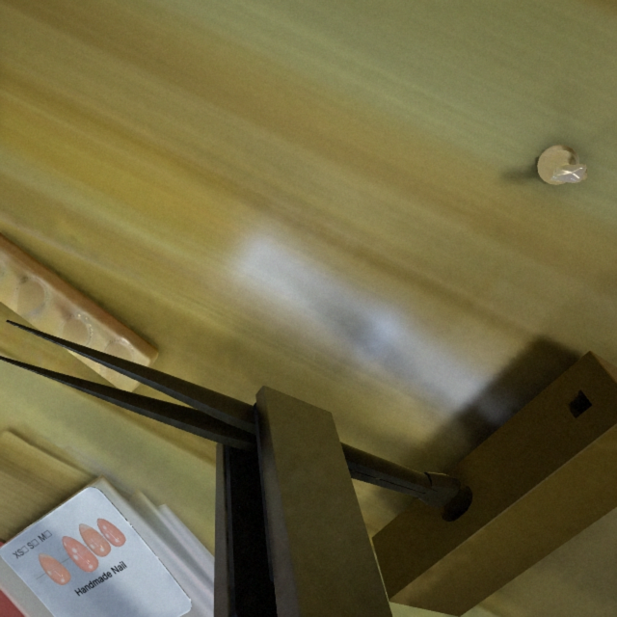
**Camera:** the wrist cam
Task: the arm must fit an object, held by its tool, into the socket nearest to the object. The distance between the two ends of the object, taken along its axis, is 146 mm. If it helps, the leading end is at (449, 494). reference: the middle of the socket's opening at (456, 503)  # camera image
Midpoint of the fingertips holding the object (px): (274, 431)
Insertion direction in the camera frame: [0.80, 0.39, 0.46]
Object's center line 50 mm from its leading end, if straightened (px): (335, 453)
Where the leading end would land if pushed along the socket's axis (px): (452, 495)

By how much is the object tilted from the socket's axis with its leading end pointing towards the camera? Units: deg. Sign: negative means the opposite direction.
1

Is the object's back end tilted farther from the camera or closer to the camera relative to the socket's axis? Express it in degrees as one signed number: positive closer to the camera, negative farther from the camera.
-1

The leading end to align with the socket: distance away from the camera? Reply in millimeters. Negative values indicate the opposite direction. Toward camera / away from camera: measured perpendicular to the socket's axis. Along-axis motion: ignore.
-2.5

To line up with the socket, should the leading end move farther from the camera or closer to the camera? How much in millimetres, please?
Closer, 2.5 mm

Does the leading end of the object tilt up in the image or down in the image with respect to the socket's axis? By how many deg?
0°
